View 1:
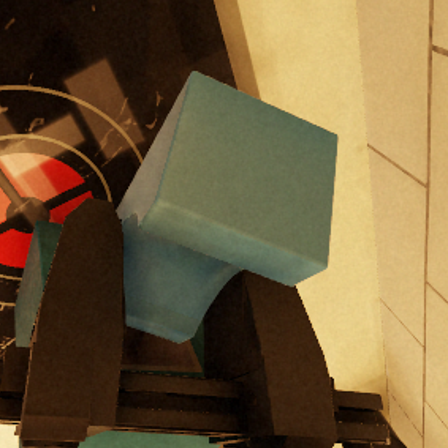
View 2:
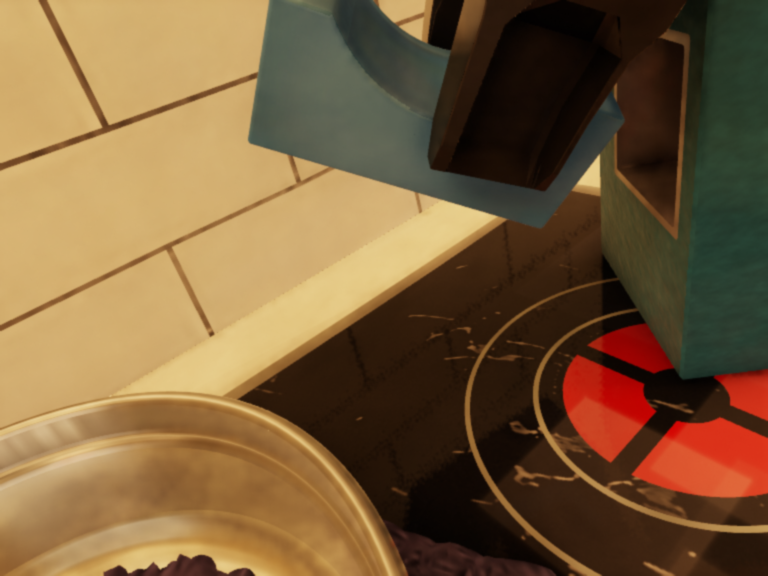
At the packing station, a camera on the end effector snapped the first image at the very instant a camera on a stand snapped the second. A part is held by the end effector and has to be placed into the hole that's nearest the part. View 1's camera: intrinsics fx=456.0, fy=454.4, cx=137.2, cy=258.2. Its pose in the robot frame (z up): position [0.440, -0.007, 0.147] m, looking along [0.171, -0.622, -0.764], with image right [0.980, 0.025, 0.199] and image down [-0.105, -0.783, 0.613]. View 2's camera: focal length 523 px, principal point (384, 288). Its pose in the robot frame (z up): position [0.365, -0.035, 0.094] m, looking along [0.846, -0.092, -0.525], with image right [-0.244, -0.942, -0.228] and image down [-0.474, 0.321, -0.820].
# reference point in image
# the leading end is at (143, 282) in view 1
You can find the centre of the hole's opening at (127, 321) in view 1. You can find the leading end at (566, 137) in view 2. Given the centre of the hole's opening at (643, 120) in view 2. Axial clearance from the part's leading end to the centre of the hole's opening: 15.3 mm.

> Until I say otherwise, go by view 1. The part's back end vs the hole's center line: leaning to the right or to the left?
right
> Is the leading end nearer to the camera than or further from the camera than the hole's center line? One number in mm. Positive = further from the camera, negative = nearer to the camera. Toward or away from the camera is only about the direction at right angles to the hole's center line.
0
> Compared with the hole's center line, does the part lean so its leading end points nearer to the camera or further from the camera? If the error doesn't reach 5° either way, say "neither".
further
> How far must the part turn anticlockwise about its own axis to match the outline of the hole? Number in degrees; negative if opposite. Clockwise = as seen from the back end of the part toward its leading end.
18
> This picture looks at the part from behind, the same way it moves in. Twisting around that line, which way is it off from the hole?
Clockwise.
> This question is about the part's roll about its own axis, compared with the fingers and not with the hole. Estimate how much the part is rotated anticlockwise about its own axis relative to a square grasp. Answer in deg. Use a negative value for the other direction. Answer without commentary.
-12
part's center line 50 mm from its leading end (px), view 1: (224, 198)
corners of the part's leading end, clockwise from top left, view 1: (108, 223), (199, 257), (180, 344), (80, 310)
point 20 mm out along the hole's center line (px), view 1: (150, 270)
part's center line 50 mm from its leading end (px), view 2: (335, 59)
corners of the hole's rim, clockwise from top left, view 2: (616, 23), (684, 45), (673, 228), (616, 168)
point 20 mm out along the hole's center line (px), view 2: (543, 140)
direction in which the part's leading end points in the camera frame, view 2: [0.95, 0.24, 0.21]
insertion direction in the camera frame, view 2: [0.97, -0.16, -0.17]
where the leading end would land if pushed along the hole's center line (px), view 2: (643, 122)
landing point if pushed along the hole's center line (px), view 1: (126, 320)
